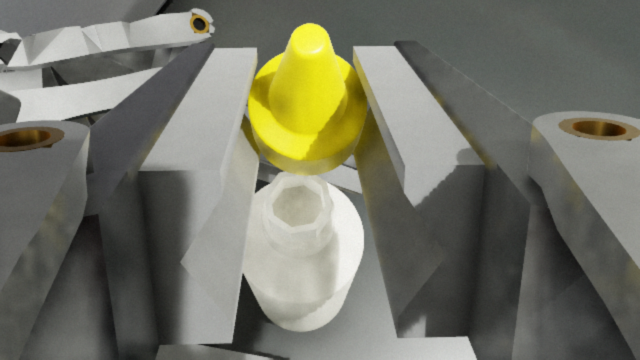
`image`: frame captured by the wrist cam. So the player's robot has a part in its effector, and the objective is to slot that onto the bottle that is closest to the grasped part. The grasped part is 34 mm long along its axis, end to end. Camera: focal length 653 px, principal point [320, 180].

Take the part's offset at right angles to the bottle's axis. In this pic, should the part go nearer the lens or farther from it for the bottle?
Nearer

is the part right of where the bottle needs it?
yes

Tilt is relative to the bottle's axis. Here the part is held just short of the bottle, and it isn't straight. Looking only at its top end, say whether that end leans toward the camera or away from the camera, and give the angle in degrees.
Toward the camera, 3°

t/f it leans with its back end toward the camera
true

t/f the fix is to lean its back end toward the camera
false
